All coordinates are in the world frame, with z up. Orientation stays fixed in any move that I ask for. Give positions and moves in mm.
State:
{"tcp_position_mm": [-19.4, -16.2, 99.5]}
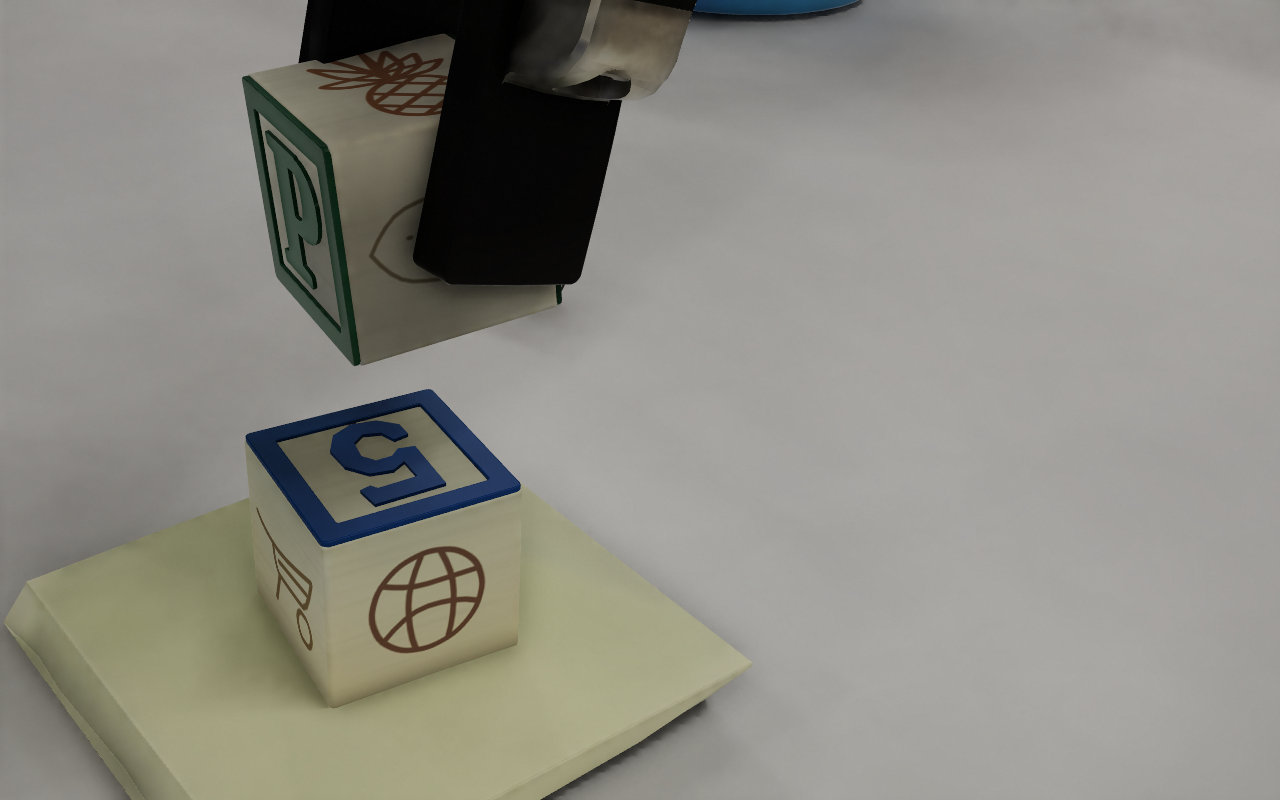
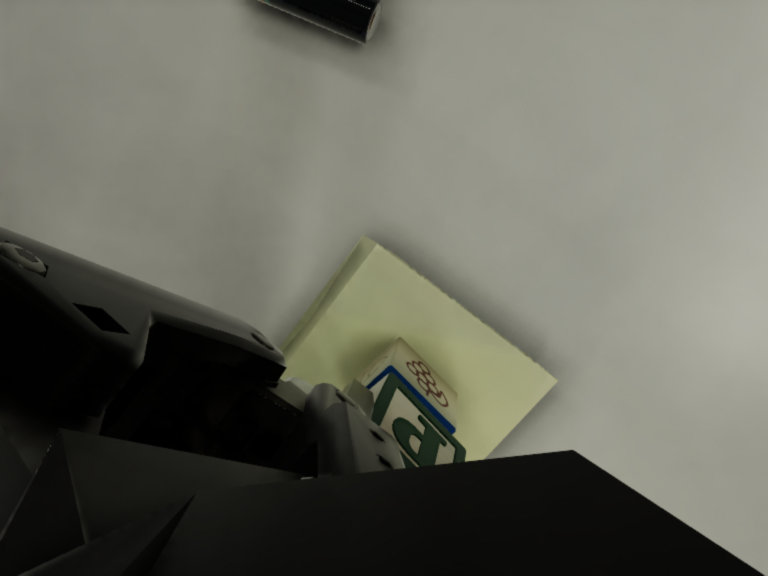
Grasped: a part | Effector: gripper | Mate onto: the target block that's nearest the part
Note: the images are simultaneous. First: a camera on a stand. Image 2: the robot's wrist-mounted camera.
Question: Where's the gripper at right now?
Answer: [-19.4, -16.2, 99.5]
